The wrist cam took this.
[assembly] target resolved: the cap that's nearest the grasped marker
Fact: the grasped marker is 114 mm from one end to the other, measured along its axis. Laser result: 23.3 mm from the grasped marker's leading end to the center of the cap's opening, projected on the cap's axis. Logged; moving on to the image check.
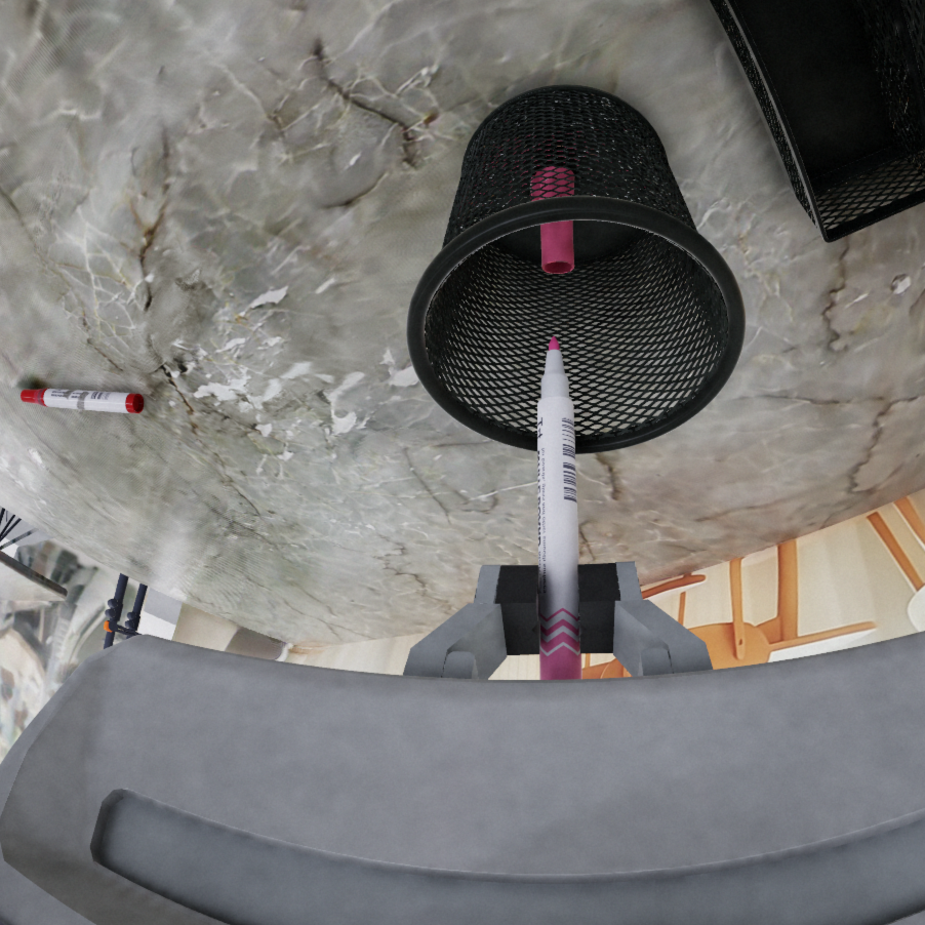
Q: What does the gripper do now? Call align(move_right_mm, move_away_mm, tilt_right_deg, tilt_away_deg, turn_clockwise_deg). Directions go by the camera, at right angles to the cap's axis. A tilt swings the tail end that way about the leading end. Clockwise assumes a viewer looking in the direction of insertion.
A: align(2.2, -2.1, 0, 17, 0)
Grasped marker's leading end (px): [553, 336]
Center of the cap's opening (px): [558, 267]
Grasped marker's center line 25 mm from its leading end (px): [555, 406]
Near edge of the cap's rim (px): [558, 261]
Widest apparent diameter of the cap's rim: 28 px
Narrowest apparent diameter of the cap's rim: 11 px
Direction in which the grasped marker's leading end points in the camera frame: [-0.01, -0.88, 0.47]
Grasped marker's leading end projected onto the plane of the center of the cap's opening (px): [551, 270]
